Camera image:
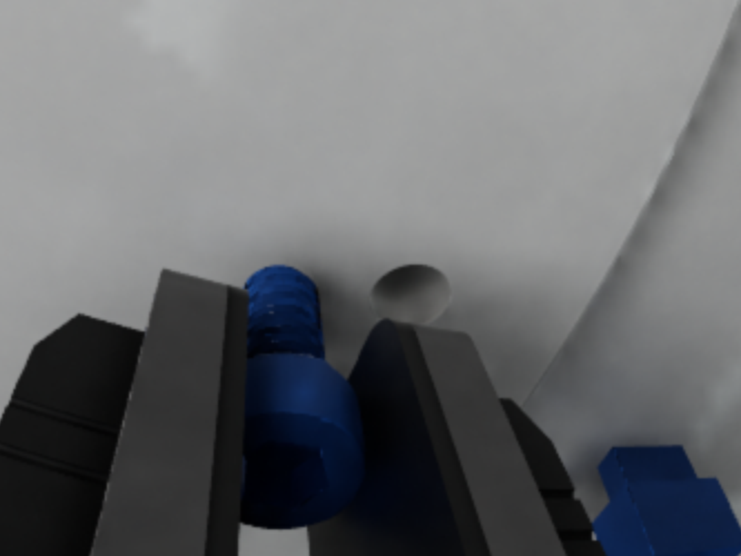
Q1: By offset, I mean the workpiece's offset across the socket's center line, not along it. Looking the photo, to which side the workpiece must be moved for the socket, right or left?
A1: Right
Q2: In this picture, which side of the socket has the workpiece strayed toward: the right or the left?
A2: It has strayed toward the left.
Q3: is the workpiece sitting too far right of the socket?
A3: no
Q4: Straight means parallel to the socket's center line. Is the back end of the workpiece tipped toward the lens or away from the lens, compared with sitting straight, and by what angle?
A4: Toward the lens, 9°
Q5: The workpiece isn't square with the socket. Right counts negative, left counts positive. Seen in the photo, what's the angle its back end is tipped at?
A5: -2°
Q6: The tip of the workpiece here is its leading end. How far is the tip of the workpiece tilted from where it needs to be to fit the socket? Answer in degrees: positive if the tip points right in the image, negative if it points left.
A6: -2°
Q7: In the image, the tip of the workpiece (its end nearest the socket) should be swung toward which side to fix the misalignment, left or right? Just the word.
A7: right
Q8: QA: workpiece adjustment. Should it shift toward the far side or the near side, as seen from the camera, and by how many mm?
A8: Far side, 4 mm
